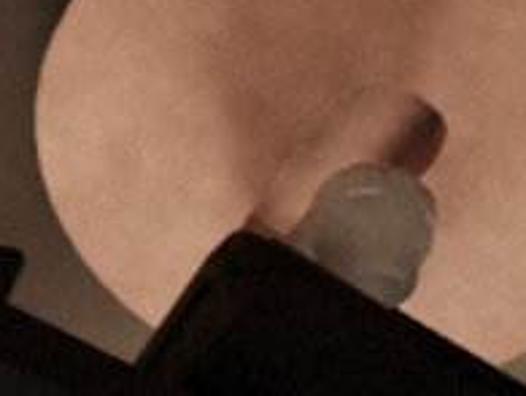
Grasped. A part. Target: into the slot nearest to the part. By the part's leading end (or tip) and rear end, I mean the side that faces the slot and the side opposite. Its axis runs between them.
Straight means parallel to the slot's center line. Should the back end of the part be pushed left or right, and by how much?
Left, 6.8°

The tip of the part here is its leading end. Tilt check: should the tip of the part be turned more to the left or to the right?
right

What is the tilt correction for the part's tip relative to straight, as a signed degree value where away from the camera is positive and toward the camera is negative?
+6.1°

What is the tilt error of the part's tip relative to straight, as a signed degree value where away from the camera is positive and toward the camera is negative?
-6.1°

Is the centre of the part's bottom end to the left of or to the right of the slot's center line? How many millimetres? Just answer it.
Left, 0.2 mm

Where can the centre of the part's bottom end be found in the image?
(325, 253)

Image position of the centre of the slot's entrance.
(338, 186)

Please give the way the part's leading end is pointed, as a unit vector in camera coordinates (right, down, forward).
[-0.03, -0.72, 0.69]

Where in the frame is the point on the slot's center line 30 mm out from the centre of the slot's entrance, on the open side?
(319, 296)

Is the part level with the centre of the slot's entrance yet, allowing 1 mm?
No

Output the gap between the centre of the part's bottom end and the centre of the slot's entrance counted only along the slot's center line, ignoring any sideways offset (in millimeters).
19.2 mm

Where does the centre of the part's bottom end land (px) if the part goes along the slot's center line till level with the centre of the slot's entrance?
(336, 186)
